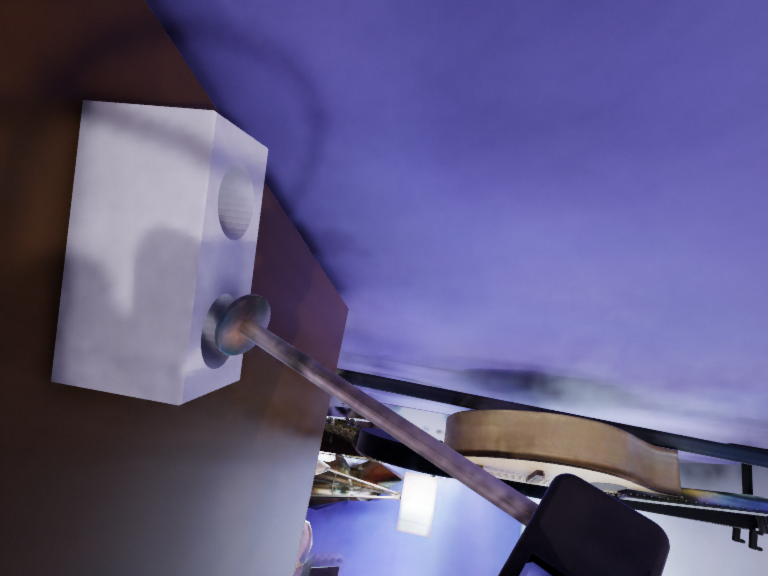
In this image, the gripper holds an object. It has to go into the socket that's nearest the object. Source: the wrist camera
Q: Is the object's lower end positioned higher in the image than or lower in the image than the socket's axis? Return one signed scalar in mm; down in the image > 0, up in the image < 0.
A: -3.1
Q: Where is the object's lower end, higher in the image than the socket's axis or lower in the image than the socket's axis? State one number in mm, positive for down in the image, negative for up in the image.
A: -3.1
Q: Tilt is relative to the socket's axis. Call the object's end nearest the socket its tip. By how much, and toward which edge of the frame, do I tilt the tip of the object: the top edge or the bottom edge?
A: 19° toward the bottom edge
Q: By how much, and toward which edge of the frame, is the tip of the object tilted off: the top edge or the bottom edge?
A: 19° toward the top edge
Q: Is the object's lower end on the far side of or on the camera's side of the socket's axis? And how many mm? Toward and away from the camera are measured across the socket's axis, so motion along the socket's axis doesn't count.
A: Far side, 2.4 mm
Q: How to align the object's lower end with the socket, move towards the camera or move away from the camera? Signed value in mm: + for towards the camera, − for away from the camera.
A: 2.4
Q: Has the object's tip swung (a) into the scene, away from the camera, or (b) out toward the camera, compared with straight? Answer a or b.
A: a
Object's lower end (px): [241, 323]
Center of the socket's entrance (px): [221, 331]
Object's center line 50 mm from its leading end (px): [379, 414]
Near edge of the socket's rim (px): [202, 328]
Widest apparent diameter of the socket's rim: 76 px
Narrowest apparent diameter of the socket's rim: 35 px
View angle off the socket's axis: 63 degrees
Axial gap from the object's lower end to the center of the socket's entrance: 4.4 mm
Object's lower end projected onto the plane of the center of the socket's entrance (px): [227, 321]
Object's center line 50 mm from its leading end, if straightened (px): [414, 350]
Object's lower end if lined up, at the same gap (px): [235, 333]
